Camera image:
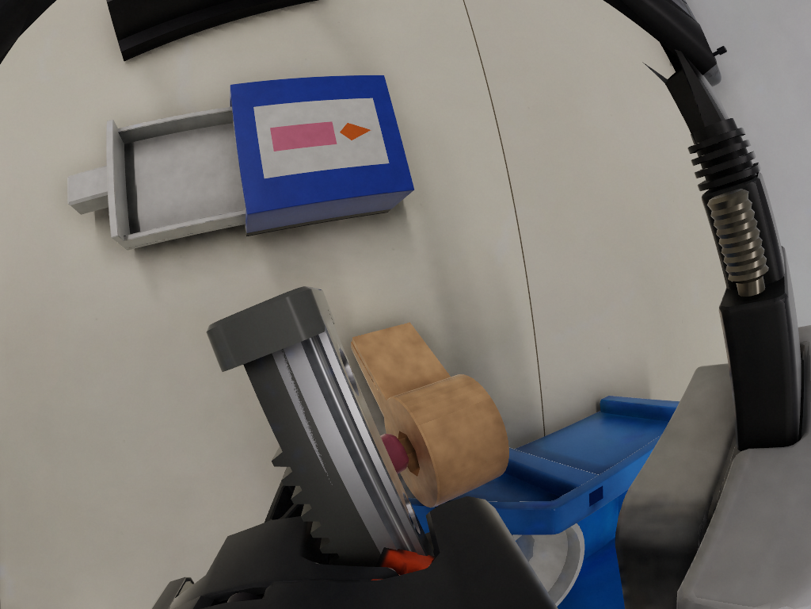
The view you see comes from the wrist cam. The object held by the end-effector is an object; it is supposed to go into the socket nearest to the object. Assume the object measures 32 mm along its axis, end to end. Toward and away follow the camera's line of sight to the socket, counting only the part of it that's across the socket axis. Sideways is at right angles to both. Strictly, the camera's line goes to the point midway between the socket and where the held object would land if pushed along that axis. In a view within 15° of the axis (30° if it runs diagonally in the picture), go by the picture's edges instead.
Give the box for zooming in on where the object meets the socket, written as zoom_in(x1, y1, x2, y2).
zoom_in(340, 400, 460, 520)
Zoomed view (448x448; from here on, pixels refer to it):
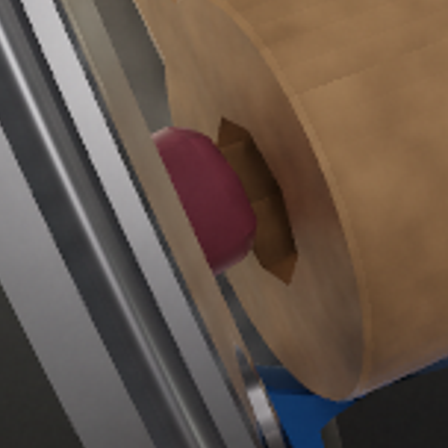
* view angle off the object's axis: 73.9°
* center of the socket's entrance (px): (254, 201)
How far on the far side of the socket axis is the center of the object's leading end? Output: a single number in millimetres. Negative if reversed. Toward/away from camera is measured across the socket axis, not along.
-1.5
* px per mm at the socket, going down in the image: 10.7
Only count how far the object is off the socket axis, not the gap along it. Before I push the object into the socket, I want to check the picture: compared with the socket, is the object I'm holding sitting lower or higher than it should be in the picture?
higher
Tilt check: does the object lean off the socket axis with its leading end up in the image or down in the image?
up
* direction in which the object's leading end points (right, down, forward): [0.83, -0.35, 0.44]
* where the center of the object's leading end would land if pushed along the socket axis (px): (249, 173)
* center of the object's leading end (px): (222, 183)
